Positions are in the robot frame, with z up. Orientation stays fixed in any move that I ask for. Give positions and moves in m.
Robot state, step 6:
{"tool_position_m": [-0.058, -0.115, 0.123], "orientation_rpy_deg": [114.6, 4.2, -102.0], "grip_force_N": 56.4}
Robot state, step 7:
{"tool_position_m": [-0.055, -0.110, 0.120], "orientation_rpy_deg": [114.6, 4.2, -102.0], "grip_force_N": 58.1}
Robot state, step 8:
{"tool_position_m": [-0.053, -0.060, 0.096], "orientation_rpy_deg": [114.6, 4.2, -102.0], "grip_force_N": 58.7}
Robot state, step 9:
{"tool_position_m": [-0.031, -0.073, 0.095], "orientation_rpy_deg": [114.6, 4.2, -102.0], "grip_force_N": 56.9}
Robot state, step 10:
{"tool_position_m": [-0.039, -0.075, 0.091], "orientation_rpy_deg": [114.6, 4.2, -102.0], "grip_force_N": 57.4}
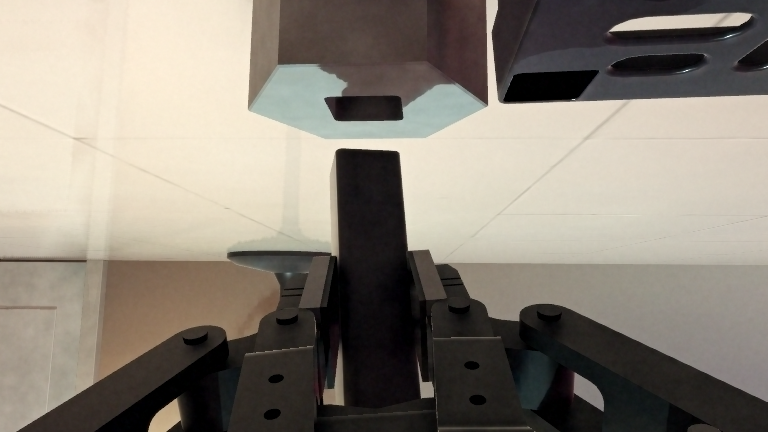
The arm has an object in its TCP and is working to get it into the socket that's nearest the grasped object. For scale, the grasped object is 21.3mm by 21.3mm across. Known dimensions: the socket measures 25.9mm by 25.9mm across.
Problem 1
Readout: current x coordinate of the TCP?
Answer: -0.039

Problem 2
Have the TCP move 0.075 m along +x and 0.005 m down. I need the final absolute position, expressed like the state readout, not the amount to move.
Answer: [0.036, -0.075, 0.086]
